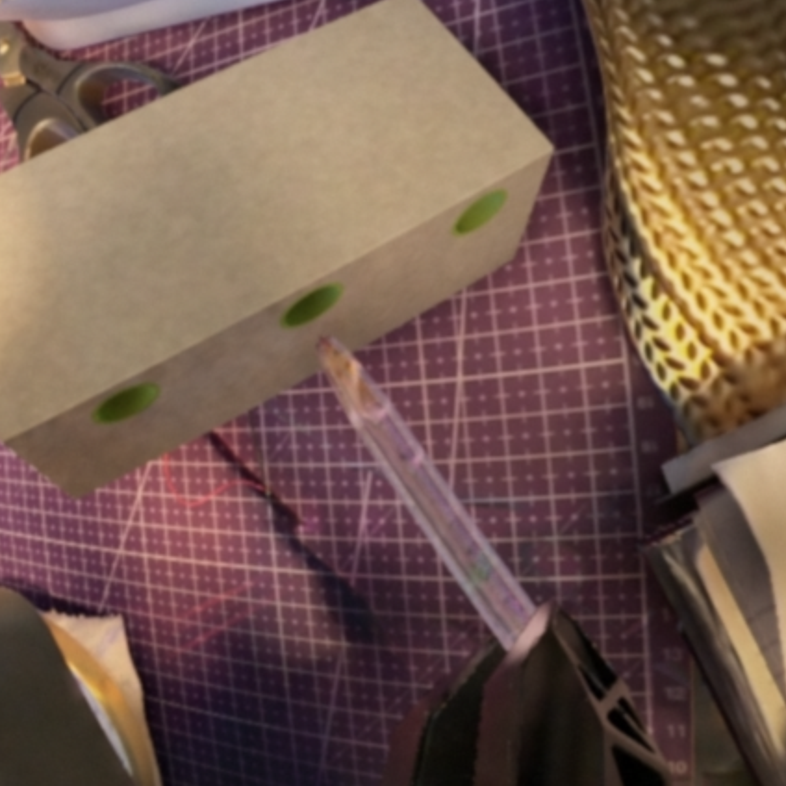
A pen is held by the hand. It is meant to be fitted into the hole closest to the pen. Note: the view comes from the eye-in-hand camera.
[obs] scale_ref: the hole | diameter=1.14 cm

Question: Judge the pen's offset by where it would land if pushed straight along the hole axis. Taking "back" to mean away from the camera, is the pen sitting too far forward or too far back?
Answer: too far back
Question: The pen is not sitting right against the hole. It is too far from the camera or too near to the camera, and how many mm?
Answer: Too far from the camera, by 9.8 mm.
